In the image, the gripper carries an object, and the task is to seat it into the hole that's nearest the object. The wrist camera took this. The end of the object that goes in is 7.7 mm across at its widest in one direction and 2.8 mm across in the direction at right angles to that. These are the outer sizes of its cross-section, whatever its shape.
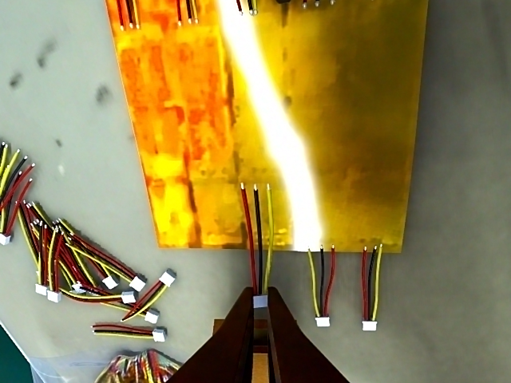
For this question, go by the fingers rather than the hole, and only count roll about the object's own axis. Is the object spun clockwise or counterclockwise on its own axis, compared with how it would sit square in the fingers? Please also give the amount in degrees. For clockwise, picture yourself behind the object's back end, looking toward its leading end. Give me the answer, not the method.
Counterclockwise, 9°

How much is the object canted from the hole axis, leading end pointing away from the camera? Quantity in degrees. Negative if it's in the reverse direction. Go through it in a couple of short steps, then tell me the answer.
If it were straight, the object would be seen about 32° from end-on
It's seen about 41° from end-on
Its back end leans 41 - 32 = 9° away from the camera, so its leading end points toward the camera
Final answer: -9

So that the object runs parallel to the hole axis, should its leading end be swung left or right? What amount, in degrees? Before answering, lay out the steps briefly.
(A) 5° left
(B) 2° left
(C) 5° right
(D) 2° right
Leading end at [259, 305]
50 mm back along its center line: [263, 187]
If it were straight, that would be at [266, 203]
The difference has a component of 4.9 px left
At about 3.45 px/mm, that's 4.9 / 3.45 = 1.4 mm
Its back end leans asin(1.4 / 50) = 2° that way, so its leading end points right
Final answer: B

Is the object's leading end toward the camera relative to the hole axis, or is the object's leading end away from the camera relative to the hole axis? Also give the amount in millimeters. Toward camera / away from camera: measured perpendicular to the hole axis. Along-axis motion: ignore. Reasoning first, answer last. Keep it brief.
Leading end at [259, 305], hole at [258, 337]
Gap along the axis ≈ 14.9 mm
Pushed straight in, it lands at [258, 325]
Its miss has a component of 11.7 px away from the camera
Scale that way ≈ 2.43 px/mm
Offset = 11.7 / 2.43 = 4.8 mm
Final answer: Away, 4.8 mm

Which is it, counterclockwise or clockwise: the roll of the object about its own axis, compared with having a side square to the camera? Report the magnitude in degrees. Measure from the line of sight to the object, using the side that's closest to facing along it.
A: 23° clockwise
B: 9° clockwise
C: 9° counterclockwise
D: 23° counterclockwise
C
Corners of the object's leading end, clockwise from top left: [251, 303], [267, 301], [268, 307], [252, 308]
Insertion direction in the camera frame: [-0.03, 0.80, 0.60]
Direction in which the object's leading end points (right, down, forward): [-0.01, 0.89, 0.46]
